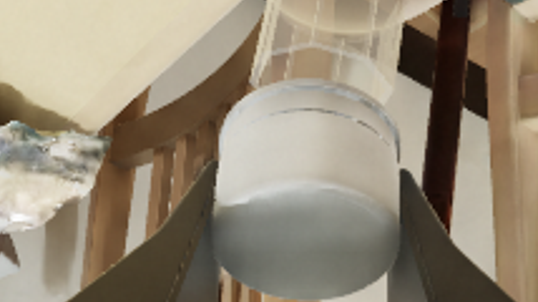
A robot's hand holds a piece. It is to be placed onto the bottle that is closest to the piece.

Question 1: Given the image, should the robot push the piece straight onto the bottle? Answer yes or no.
No. Tilt the piece's back end 6° left and 15° away from the camera, pivoting on its leading end. Move the piece 3.2 mm towards the camera. Then guide it straight on.
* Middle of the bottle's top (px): [320, 87]
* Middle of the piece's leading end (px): [309, 145]
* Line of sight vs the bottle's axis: 57°
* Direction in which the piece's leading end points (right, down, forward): [0.05, -0.74, 0.67]
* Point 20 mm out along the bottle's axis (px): [302, 185]
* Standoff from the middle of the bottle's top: 10.3 mm
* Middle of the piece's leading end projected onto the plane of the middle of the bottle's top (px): [318, 96]
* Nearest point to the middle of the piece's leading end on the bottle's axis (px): [311, 136]
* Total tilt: 16°
